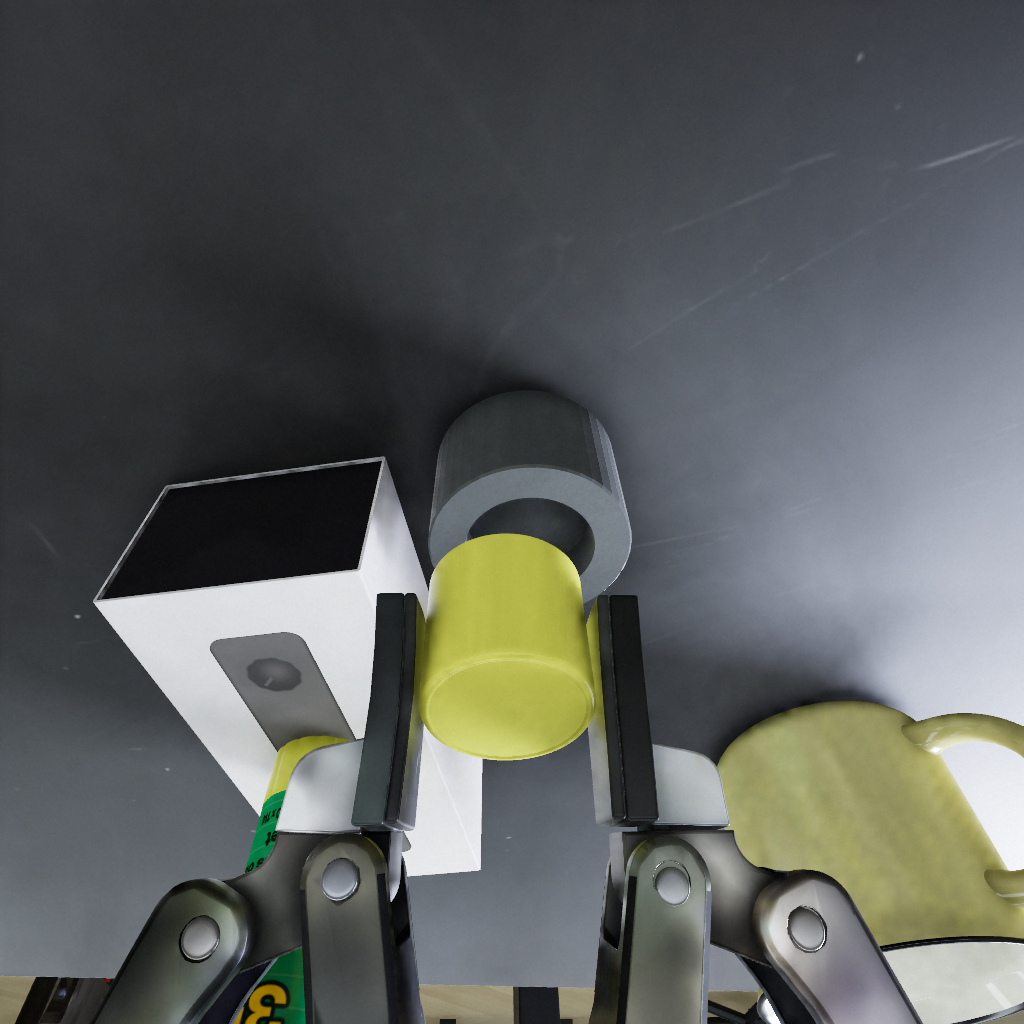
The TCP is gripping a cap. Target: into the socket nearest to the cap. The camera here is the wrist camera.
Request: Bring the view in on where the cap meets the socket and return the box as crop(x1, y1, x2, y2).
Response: crop(220, 340, 780, 900)
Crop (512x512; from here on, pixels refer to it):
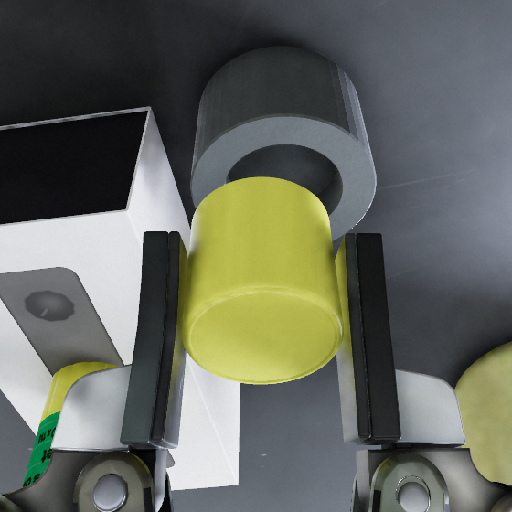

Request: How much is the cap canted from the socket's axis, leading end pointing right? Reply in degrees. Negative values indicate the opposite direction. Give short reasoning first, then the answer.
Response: Leading end at (260,229)
20 mm back along its center line: (262,301)
If it were straight, that would be at (261,303)
The difference has a component of 0.6 px right
At about 5.13 px/mm, that's 0.6 / 5.13 = 0.1 mm
Its rear end leans asin(0.1 / 20) = 0° that way
Answer: 0

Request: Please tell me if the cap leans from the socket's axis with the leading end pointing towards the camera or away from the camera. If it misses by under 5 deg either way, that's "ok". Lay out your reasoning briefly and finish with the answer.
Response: If it were straight, the cap would be seen about 46° from end-on
It's seen about 44° from end-on
Its rear end leans 46 - 44 = 2° towards the camera, so its leading end points away from the camera
Answer: ok

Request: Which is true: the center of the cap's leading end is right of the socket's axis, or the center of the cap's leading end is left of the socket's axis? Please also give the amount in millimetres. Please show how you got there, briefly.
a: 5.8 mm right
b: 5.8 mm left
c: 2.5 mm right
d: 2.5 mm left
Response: Leading end at (260,229), socket at (283,191)
Gap along the axis ≈ 26.1 mm
Pushed straight in, it lands at (259,155)
Its miss has a component of 22.4 px left
Scale that way ≈ 3.86 px/mm
Offset = 22.4 / 3.86 = 5.8 mm
Answer: b

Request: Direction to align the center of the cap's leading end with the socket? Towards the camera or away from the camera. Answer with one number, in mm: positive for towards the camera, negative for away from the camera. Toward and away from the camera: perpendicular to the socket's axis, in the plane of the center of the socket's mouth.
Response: -12.6

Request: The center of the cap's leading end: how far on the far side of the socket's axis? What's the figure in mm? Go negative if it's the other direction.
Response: -12.6
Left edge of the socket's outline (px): (224,193)
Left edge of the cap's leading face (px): (191,232)
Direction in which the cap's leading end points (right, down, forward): [-0.02, -0.61, 0.79]
